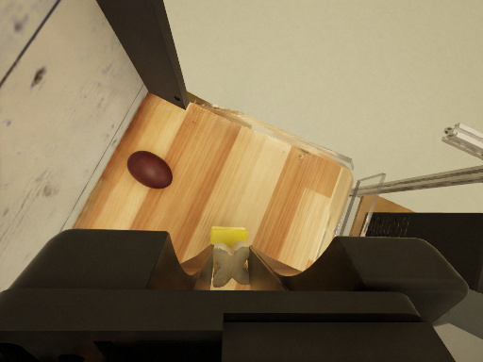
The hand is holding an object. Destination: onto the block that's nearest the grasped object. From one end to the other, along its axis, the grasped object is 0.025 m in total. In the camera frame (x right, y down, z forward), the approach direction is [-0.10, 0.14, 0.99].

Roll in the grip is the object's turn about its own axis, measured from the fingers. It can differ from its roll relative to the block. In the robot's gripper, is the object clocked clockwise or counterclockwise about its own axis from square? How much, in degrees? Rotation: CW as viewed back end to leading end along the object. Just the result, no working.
5 degrees counterclockwise

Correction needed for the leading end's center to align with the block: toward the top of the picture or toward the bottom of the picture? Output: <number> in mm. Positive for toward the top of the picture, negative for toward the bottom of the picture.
5.9

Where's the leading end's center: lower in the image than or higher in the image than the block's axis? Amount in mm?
5.9 mm lower

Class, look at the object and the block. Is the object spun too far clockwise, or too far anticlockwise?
anticlockwise

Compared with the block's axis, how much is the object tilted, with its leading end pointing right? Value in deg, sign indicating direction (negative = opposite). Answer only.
1

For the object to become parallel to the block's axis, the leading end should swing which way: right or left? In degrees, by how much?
1 degree left

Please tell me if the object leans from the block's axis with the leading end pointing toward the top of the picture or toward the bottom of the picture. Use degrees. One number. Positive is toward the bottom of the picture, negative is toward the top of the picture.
-1

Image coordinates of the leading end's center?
[230, 257]

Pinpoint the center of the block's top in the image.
[228, 249]

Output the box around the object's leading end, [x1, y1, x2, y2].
[212, 240, 247, 276]

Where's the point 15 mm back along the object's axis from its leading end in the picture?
[230, 262]

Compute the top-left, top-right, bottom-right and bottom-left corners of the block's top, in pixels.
[211, 228], [247, 229], [246, 269], [208, 269]

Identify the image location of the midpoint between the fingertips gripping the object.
[229, 249]

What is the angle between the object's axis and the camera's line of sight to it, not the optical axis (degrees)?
12

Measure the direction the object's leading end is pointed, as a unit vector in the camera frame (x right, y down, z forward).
[-0.09, 0.12, 0.99]

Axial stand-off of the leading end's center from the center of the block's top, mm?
Hard to tell when looking along the axis: probably 0 to 6 mm. A side view would settle it.

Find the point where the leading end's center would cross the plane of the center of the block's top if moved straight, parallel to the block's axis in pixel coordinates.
[229, 257]
